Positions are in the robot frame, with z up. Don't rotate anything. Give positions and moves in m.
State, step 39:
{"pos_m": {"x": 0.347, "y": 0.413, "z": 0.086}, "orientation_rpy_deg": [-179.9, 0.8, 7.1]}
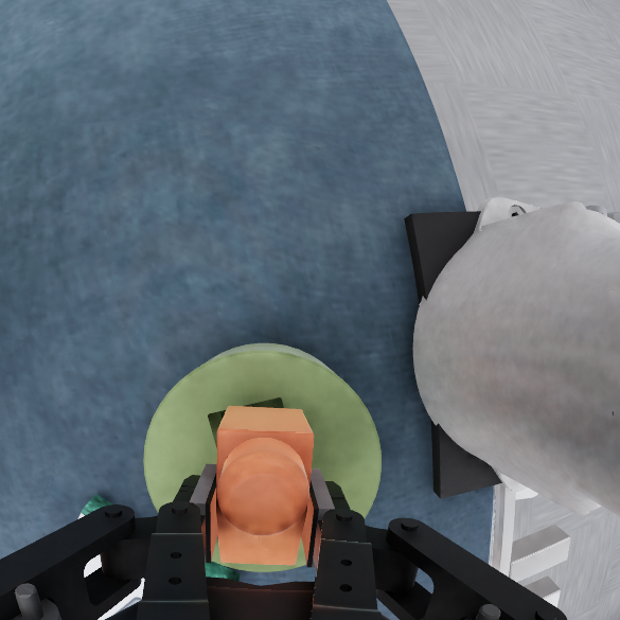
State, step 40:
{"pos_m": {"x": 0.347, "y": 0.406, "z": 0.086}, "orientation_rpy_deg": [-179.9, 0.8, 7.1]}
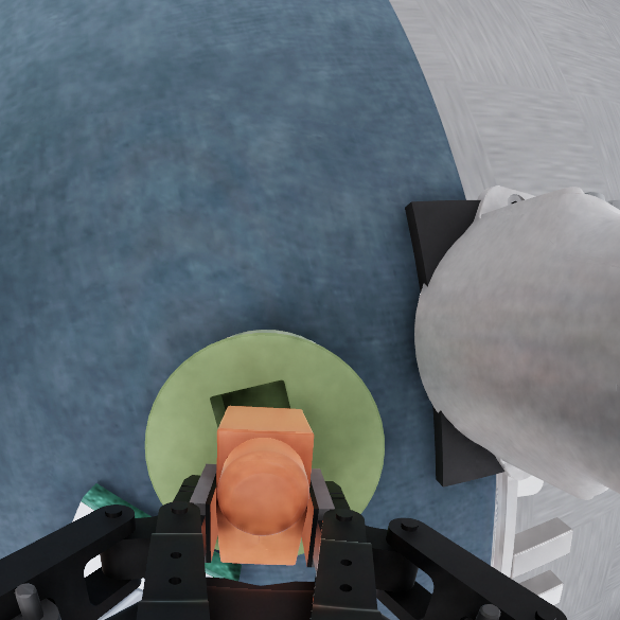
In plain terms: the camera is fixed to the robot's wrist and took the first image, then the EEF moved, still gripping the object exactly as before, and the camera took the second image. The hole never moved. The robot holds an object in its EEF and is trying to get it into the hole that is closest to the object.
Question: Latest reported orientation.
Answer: [-179.9, 0.8, 7.1]
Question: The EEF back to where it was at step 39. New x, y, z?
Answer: {"x": 0.347, "y": 0.413, "z": 0.086}
